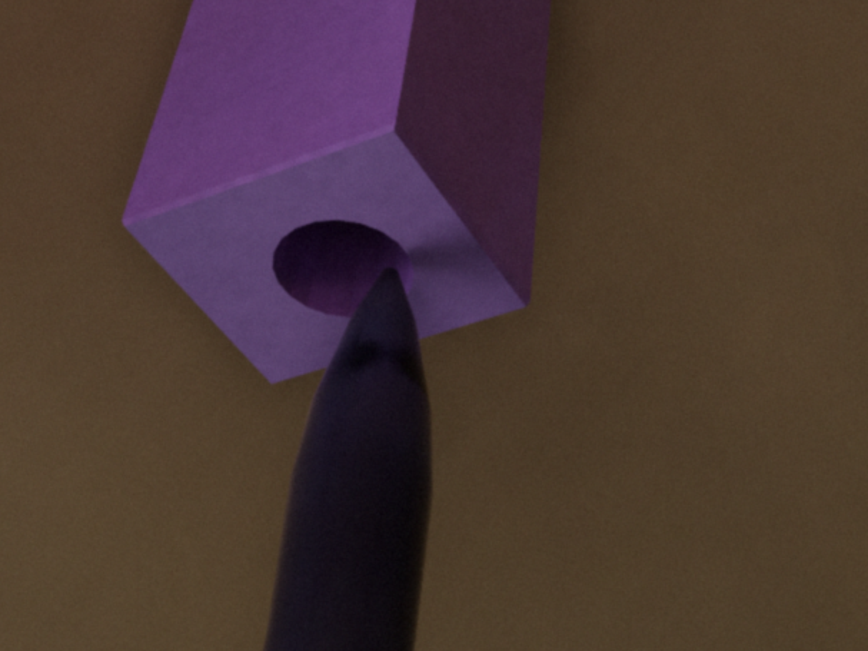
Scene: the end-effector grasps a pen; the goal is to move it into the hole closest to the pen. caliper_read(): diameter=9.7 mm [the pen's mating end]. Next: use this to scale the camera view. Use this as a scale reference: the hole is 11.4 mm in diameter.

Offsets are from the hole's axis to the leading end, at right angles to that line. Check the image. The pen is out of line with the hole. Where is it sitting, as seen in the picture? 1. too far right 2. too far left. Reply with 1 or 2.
1
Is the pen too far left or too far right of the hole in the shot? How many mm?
Right, 3.8 mm
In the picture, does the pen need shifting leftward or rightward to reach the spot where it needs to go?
It needs shifting leftward.
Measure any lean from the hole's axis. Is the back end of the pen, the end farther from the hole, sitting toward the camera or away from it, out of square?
Toward the camera
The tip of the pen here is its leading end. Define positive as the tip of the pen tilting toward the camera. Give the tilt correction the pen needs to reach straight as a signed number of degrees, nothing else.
8
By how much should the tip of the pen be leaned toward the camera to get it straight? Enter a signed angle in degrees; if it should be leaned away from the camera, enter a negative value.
8°
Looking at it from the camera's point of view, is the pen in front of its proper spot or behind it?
front
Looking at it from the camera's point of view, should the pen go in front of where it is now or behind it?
behind
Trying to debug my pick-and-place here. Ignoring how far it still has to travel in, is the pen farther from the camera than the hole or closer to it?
Closer
